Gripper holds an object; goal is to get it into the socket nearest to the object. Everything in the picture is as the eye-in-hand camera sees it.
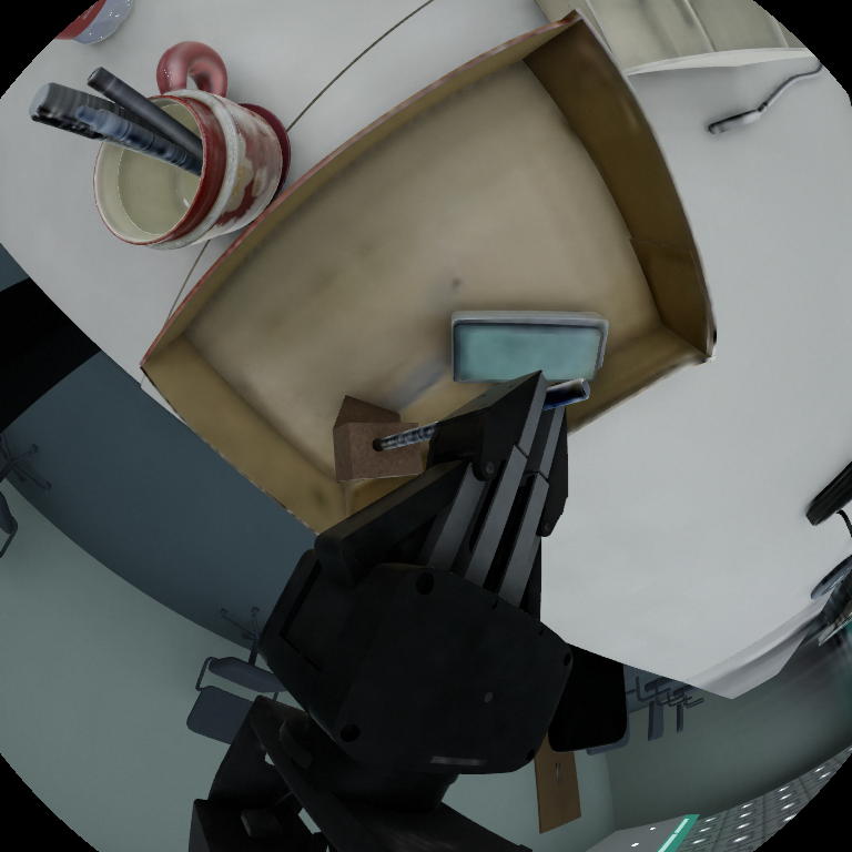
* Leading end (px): (384, 443)
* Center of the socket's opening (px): (378, 445)
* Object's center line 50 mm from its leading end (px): (436, 429)
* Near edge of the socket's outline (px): (372, 446)
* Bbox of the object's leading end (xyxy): [379, 437, 390, 449]
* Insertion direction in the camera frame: [-0.57, 0.18, 0.80]
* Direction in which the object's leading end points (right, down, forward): [-0.62, 0.19, 0.76]
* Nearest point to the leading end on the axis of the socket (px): (382, 443)
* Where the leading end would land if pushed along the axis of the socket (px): (380, 445)
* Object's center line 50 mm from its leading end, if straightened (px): (431, 430)
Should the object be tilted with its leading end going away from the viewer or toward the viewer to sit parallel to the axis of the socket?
Away
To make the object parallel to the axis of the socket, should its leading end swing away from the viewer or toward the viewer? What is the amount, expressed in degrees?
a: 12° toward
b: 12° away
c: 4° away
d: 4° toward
c
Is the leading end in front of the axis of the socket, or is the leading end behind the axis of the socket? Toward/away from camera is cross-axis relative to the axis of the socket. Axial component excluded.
Behind
